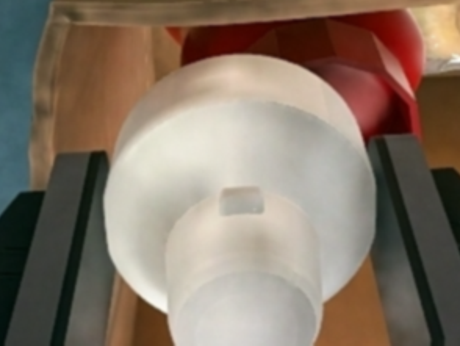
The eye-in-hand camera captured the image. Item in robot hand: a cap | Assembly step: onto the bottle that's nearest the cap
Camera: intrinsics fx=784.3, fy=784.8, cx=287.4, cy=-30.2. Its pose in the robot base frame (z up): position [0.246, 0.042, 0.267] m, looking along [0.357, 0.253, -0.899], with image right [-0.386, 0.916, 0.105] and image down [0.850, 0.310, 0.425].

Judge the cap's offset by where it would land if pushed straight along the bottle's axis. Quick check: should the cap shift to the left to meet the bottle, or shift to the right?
It should shift to the right.
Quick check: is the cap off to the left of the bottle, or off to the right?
It's off to the left.
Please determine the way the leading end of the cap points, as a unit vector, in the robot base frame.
[0.08, 0.06, -0.99]
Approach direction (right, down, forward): [-0.10, -0.43, 0.90]
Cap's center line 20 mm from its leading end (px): (243, 245)
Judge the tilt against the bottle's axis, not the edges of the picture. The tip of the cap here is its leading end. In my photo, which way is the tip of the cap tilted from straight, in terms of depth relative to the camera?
Away from the camera
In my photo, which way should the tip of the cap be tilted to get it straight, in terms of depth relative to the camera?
Toward the camera
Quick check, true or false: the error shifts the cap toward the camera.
True
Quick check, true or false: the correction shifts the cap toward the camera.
False
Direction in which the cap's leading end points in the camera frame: [-0.08, -0.34, 0.94]
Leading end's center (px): (240, 165)
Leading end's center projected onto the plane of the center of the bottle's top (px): (238, 142)
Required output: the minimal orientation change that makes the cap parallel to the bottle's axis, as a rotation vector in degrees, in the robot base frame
[-4, 5, 0]
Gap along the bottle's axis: 6.2 mm
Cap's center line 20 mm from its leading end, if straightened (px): (247, 255)
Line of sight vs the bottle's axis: 39°
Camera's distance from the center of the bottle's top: 14.2 cm
